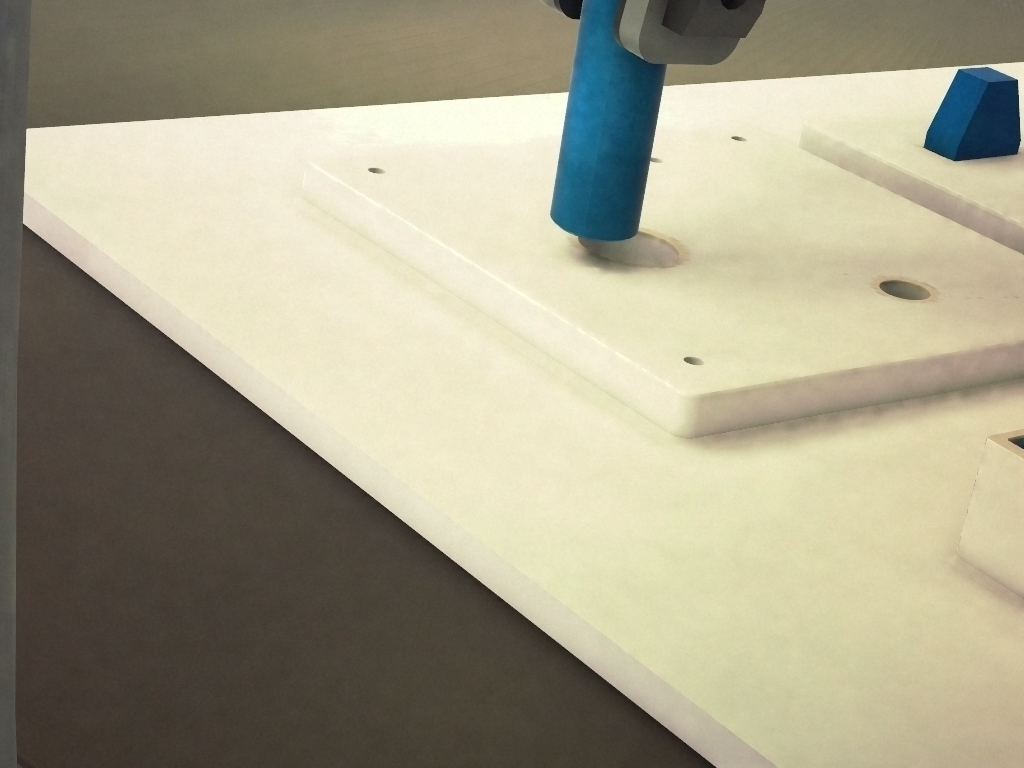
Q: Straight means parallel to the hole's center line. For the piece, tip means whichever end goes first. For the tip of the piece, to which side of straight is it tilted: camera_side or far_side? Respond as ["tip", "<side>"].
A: ["tip", "far_side"]
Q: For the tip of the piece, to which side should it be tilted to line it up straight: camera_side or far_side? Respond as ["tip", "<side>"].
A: ["tip", "camera_side"]
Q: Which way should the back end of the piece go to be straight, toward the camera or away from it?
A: Away from the camera, by 2°.
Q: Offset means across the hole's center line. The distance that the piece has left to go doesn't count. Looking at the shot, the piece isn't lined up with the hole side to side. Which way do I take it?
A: Right
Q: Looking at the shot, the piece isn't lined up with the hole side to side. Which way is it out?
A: Left
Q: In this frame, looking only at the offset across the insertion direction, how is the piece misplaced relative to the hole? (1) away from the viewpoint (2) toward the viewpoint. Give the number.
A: 2
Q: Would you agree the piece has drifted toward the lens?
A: Yes
